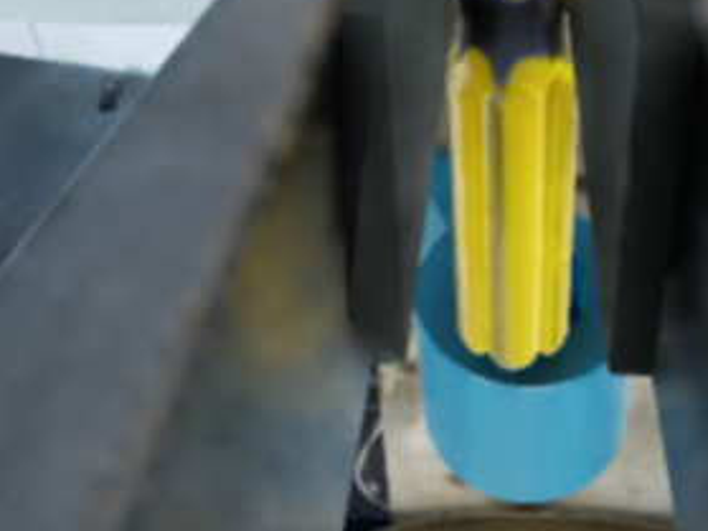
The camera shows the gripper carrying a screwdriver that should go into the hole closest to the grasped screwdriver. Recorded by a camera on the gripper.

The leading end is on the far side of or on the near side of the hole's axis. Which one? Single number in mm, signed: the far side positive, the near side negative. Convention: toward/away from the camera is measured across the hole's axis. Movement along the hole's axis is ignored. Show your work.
Leading end at (512, 327), hole at (526, 284)
Gap along the axis ≈ 3.6 mm
Pushed straight in, it lands at (512, 342)
Its miss has a component of 58.3 px to the near side
Scale that way ≈ 5.31 px/mm
Offset = 58.3 / 5.31 = 11.0 mm
Final answer: -11.0
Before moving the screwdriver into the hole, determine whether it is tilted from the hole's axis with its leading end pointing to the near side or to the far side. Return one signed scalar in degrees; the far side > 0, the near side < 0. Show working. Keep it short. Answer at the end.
Leading end at (512, 327)
50 mm back along its center line: (511, 45)
If it were straight, that would be at (513, 56)
The difference has a component of 11.1 px to the far side
At about 4.67 px/mm, that's 11.1 / 4.67 = 2.4 mm
Its tail end leans asin(2.4 / 50) = 3° that way, so its leading end points to the near side
Final answer: -3
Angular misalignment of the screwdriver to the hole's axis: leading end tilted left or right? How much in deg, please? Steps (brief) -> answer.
Leading end at (512, 327)
50 mm back along its center line: (511, 45)
If it were straight, that would be at (513, 56)
The difference has a component of 2.0 px left
At about 8.15 px/mm, that's 2.0 / 8.15 = 0.2 mm
Its tail end leans asin(0.2 / 50) = 0° that way
Final answer: 0 degrees
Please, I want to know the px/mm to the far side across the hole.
4.9
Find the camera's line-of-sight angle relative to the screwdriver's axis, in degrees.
40 degrees
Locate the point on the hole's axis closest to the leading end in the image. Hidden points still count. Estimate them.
(526, 269)
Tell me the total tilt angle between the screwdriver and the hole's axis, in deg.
3 degrees
